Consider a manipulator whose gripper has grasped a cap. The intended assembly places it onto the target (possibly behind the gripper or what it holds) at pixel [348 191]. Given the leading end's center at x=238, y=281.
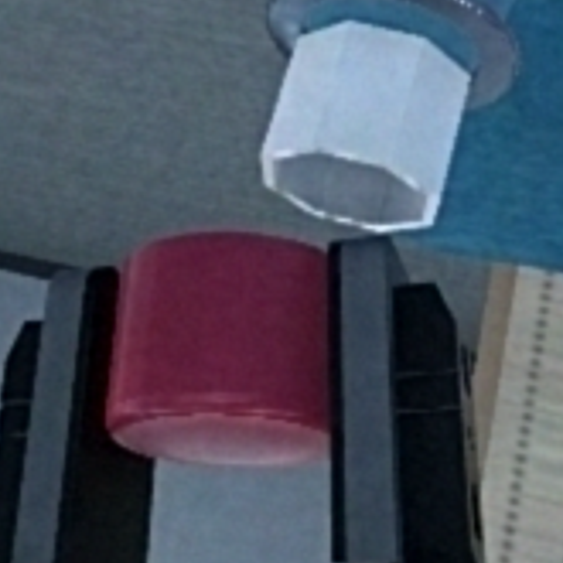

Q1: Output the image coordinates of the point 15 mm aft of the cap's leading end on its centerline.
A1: x=231, y=396

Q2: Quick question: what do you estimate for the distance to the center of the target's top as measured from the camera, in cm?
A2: 13.2 cm

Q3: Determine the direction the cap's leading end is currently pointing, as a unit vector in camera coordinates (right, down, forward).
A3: [0.04, -0.91, 0.42]

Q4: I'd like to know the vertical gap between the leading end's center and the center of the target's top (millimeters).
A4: 14.3

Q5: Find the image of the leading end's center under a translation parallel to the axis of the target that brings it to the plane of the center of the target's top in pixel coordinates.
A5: x=269, y=181

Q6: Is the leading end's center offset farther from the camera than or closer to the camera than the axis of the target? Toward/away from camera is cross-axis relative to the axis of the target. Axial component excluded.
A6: Farther

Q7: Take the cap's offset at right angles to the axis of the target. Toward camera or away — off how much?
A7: 4.5 mm away from the camera.

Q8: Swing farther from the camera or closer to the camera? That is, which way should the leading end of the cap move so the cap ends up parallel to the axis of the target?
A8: Closer

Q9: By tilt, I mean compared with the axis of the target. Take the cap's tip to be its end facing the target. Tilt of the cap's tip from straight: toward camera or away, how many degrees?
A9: Away, 7°

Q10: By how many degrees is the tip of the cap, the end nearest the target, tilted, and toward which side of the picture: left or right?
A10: 13° to the left

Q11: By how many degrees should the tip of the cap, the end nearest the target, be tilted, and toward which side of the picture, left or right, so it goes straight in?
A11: 13° to the right

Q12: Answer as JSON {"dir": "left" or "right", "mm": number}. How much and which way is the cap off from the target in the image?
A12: {"dir": "left", "mm": 10.1}

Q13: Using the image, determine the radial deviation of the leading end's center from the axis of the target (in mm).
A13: 11.1
